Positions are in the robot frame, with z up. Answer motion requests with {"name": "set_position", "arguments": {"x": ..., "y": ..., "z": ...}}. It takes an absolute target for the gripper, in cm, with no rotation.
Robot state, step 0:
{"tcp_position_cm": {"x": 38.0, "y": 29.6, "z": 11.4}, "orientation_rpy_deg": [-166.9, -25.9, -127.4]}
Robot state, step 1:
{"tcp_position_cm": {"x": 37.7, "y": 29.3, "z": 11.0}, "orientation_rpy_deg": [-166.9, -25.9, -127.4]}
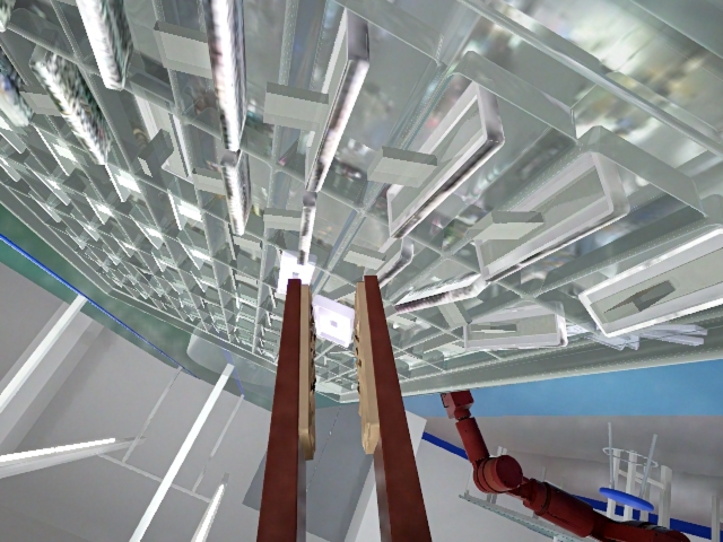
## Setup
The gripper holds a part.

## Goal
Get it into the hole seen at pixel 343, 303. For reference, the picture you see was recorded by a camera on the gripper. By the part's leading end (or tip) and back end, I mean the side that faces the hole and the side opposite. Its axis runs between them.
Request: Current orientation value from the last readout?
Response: [-166.9, -25.9, -127.4]
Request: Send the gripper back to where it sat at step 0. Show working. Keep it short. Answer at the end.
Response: Now at {"x": 37.7, "y": 29.3, "z": 11.0}
Move by {"x": 0.3, "y": 0.3, "z": 0.4}
x: 37.7 + 0.3 = 38.0
y: 29.3 + 0.3 = 29.6
z: 11.0 + 0.4 = 11.4
Final answer: {"name": "set_position", "arguments": {"x": 38.0, "y": 29.6, "z": 11.4}}
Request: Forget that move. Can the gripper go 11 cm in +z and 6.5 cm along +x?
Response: {"name": "set_position", "arguments": {"x": 44.2, "y": 29.3, "z": 22.0}}
